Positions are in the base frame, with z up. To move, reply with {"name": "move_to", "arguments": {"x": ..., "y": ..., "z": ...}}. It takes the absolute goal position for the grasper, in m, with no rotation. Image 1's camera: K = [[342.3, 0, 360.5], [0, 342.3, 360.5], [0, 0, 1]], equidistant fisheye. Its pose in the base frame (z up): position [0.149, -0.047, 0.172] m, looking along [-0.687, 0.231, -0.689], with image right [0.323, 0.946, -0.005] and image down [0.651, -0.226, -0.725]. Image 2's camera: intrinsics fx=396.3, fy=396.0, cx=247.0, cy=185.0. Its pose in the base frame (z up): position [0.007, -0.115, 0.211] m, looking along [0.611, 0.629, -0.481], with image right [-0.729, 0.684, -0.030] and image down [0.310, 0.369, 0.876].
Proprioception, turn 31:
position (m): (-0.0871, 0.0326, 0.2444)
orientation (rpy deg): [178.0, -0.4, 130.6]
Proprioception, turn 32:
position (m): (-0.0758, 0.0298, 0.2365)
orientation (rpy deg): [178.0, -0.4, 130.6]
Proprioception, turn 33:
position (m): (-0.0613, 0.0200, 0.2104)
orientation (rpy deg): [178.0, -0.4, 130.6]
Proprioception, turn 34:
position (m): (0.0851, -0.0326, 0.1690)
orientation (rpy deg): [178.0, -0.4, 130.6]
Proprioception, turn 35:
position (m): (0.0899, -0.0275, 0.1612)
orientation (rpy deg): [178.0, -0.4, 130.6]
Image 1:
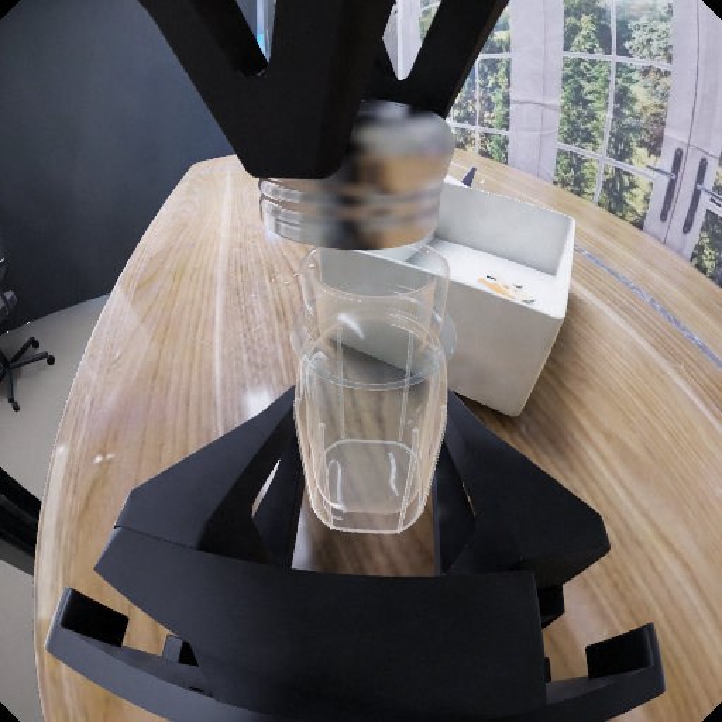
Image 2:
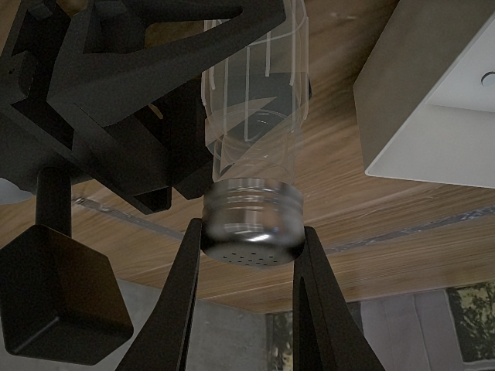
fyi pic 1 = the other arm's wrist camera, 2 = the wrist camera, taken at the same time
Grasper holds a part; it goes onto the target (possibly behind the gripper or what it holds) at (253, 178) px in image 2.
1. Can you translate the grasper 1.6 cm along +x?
{"name": "move_to", "arguments": {"x": 0.1059, "y": -0.0275, "z": 0.1612}}
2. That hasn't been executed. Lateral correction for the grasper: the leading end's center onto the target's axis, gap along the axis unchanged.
{"name": "move_to", "arguments": {"x": 0.0937, "y": -0.0235, "z": 0.1612}}
